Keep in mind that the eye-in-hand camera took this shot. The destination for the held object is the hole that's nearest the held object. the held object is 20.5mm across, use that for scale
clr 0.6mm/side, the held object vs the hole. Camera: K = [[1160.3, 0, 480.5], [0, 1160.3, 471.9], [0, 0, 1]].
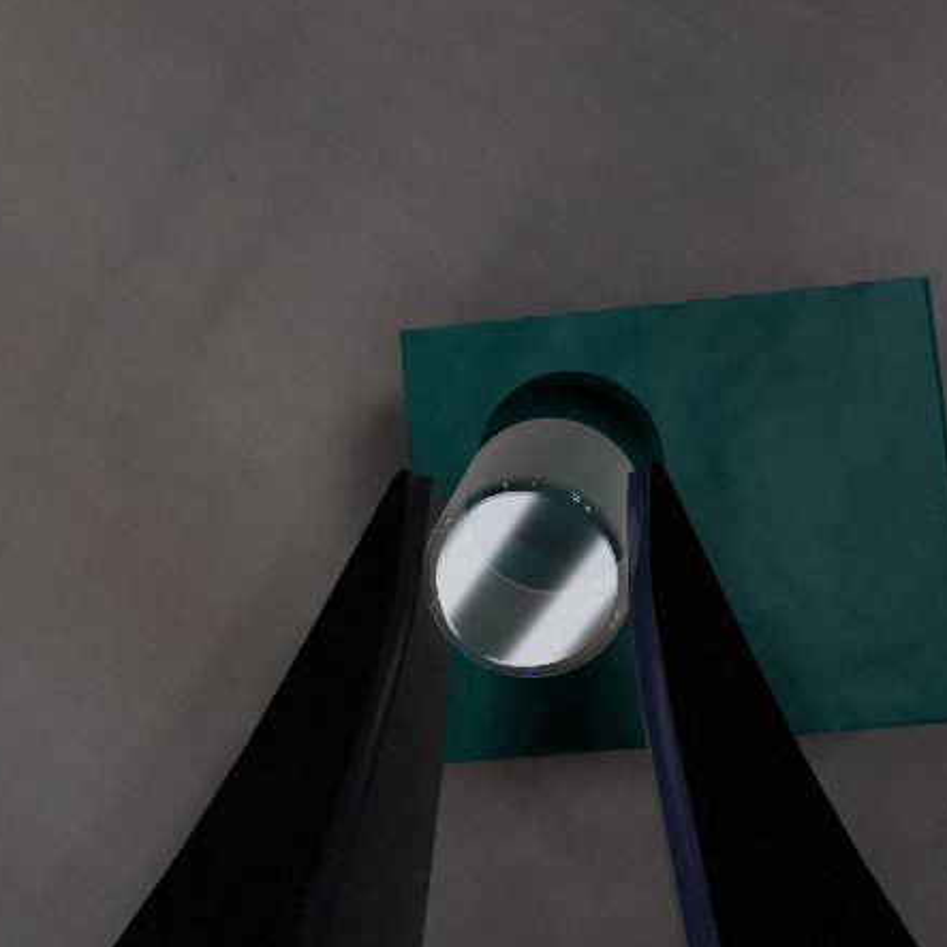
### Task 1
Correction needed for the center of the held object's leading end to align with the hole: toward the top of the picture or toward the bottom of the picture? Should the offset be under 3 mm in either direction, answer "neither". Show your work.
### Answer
Leading end at (551, 508), hole at (570, 462)
Gap along the axis ≈ 6.4 mm
Pushed straight in, it lands at (551, 511)
Its miss has a component of 48.4 px toward the bottom of the picture
Scale that way ≈ 8.52 px/mm
Offset = 48.4 / 8.52 = 5.7 mm
So: up
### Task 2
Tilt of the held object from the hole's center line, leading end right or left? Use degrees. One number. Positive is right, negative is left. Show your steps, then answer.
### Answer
Leading end at (551, 508)
20 mm back along its center line: (531, 564)
If it were straight, that would be at (550, 498)
The difference has a component of 19.7 px left
At about 10.58 px/mm, that's 19.7 / 10.58 = 1.9 mm
Its top leans asin(1.9 / 20) = 5° that way, so its leading end points right
So: 5
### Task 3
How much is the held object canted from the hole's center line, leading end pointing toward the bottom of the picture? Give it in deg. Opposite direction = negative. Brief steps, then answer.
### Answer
Leading end at (551, 508)
20 mm back along its center line: (531, 564)
If it were straight, that would be at (550, 498)
The difference has a component of 65.7 px toward the bottom of the picture
At about 10.58 px/mm, that's 65.7 / 10.58 = 6.2 mm
Its top leans asin(6.2 / 20) = 18° that way, so its leading end points toward the top of the picture
So: -18
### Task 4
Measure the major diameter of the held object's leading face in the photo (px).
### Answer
185
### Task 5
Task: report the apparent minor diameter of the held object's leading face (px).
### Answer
176
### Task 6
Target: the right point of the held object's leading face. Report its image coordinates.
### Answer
(644, 510)
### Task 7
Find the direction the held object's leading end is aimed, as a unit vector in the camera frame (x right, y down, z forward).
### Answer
[0.15, -0.23, 0.96]
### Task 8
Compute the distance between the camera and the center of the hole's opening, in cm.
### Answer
13.6 cm
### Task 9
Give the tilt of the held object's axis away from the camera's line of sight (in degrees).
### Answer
16
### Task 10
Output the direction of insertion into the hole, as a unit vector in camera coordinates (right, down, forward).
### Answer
[0.06, 0.08, 0.99]
